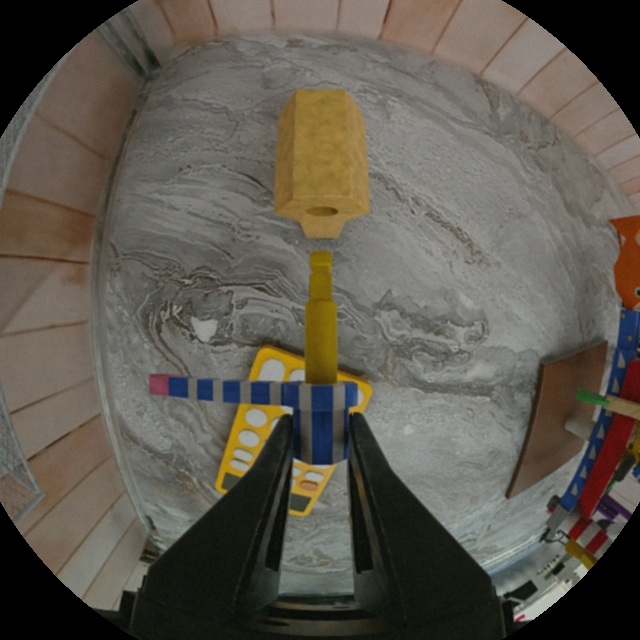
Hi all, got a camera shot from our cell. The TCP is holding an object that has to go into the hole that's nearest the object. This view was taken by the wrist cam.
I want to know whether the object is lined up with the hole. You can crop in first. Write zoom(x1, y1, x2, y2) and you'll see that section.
zoom(230, 150, 440, 360)
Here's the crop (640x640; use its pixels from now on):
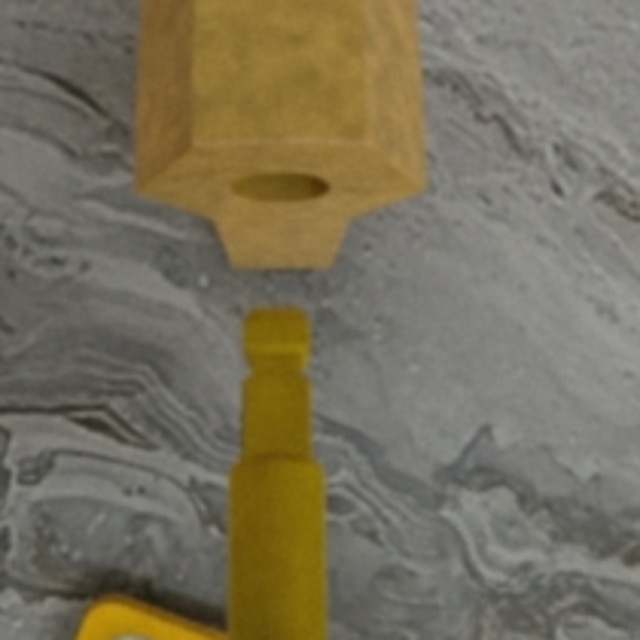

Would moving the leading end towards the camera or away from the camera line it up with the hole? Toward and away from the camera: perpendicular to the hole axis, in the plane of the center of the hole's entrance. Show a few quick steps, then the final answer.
Leading end at (276, 316), hole at (280, 188)
Gap along the axis ≈ 21.1 mm
Pushed straight in, it lands at (275, 166)
Its miss has a component of 22.1 px towards the camera
Scale that way ≈ 2.19 px/mm
Offset = 22.1 / 2.19 = 10.1 mm
Final answer: Away

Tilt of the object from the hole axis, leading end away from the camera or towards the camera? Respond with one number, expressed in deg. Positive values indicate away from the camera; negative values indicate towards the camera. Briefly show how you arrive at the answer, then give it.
If it were straight, the object would be seen about 82° from end-on
It's seen about 66° from end-on
Its tail end leans 82 - 66 = 16° towards the camera, so its leading end points away from the camera
Final answer: 16

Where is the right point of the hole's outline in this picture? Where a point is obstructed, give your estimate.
(330, 188)

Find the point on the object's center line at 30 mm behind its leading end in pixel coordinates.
(277, 542)

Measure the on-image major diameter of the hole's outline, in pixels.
100 px

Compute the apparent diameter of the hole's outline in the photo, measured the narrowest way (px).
30 px
